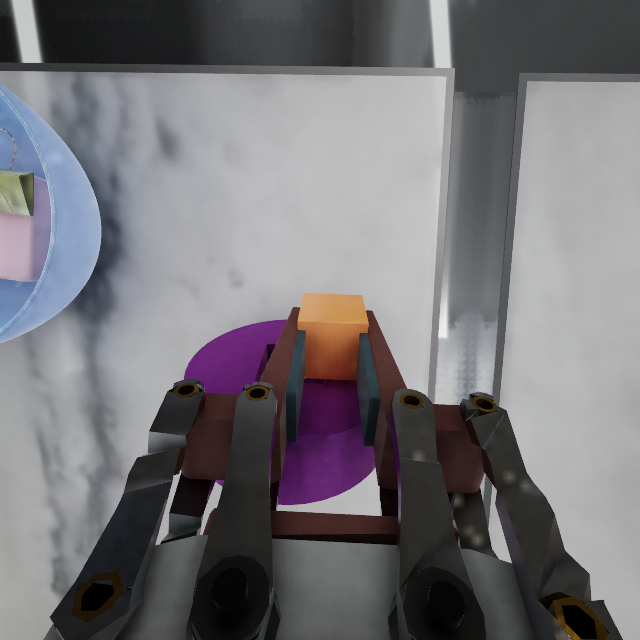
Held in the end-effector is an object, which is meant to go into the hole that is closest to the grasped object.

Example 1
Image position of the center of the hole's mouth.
[293, 362]

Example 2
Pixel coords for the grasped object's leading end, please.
[330, 360]

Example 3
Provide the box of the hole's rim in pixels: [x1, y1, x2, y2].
[254, 344, 325, 383]

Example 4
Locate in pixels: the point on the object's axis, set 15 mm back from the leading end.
[331, 331]

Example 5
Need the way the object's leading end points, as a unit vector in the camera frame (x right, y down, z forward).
[-0.03, 0.90, 0.44]

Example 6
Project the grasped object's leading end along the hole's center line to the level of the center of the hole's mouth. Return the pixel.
[330, 364]

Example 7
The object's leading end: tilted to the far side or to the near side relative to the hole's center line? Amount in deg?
1 deg to the far side

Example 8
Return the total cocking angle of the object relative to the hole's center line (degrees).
1
